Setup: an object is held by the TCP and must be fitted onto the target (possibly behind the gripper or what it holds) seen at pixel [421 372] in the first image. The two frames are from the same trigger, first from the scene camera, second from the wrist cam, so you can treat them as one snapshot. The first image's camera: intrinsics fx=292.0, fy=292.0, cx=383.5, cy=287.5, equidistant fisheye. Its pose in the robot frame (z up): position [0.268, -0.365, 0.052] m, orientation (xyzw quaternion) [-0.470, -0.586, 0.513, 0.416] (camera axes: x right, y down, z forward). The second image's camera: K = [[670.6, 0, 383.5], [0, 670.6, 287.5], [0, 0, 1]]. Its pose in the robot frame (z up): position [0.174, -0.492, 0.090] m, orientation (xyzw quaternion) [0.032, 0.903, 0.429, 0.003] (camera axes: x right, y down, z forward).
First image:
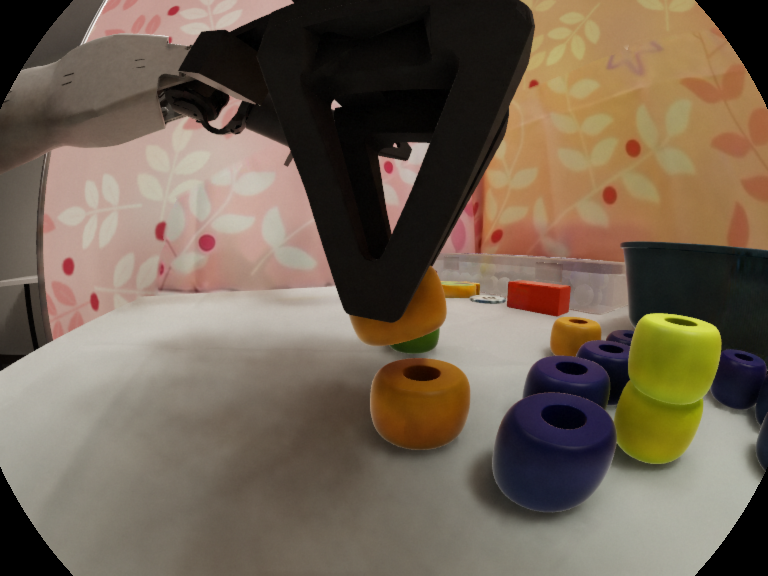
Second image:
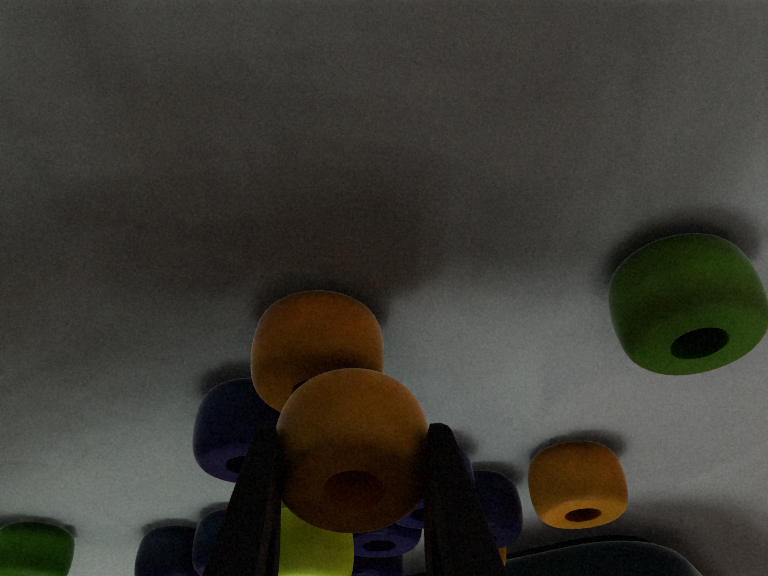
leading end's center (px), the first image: (404, 333)
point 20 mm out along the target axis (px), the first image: (424, 301)
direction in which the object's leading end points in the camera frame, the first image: [0.26, 0.97, 0.02]
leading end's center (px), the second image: (352, 413)
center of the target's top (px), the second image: (316, 393)
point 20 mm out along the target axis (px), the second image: (312, 485)
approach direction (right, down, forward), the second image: [-0.02, -0.77, 0.63]
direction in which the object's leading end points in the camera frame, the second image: [-0.05, -0.56, 0.82]
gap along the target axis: 8.6 mm
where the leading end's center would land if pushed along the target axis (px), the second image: (352, 375)
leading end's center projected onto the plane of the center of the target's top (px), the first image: (403, 360)
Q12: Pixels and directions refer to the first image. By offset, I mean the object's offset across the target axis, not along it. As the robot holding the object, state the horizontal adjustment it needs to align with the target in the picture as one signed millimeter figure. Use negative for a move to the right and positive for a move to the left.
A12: -5.3 mm
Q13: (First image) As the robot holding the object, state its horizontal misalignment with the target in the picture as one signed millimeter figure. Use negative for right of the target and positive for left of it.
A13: +5.3 mm
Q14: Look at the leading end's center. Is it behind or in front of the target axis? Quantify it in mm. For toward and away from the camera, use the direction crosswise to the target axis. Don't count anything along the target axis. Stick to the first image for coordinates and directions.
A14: 8.7 mm behind
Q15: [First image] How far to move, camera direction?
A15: 8.7 mm toward the camera.
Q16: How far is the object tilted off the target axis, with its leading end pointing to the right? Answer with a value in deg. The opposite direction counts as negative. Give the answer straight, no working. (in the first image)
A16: 16
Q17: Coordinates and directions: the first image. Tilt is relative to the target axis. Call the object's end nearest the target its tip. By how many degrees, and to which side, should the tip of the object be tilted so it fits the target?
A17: 16° to the left
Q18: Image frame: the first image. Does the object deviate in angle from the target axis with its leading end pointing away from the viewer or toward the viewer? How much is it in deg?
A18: 4° toward
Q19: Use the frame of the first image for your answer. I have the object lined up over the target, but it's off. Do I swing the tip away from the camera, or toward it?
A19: Away from the camera.
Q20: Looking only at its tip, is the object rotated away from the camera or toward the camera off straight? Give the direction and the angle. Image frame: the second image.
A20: Away from the camera, 17°
